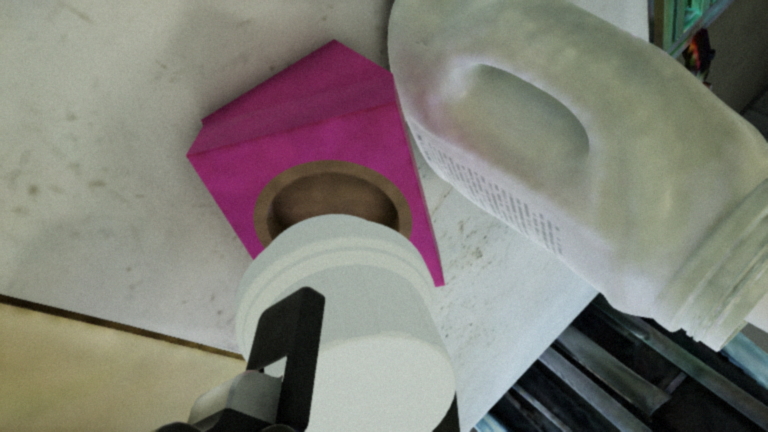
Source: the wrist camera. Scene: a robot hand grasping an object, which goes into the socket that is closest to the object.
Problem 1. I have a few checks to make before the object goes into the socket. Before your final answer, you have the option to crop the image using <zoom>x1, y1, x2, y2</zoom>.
<zoom>150, 32, 550, 432</zoom>
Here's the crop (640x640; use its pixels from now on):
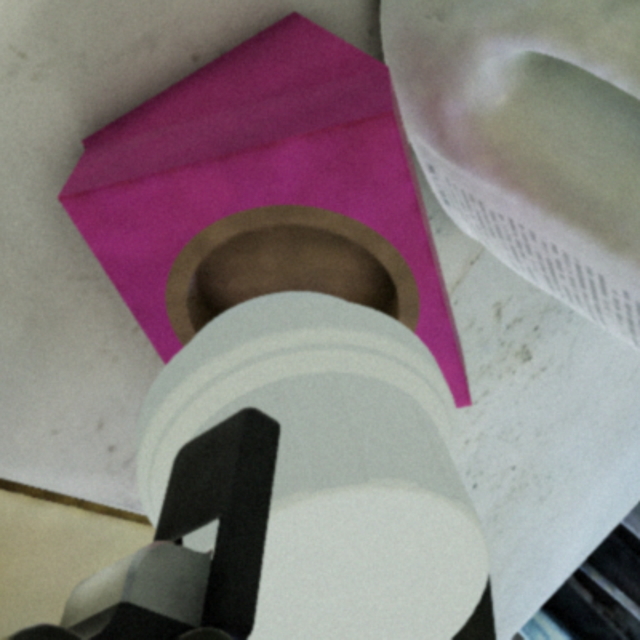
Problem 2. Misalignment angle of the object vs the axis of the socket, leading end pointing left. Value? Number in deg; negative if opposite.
11
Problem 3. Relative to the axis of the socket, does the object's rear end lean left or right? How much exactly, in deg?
Right, 11°
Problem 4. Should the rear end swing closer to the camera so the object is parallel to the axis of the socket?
No
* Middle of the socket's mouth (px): [294, 311]
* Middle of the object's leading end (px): [288, 390]
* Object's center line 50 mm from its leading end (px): [325, 542]
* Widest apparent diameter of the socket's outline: 213 px
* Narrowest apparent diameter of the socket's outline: 159 px
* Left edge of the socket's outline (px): [186, 302]
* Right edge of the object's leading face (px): [396, 384]
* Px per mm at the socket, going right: 3.5
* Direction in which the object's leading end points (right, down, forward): [-0.25, -0.49, 0.84]
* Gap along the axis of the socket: 30.0 mm
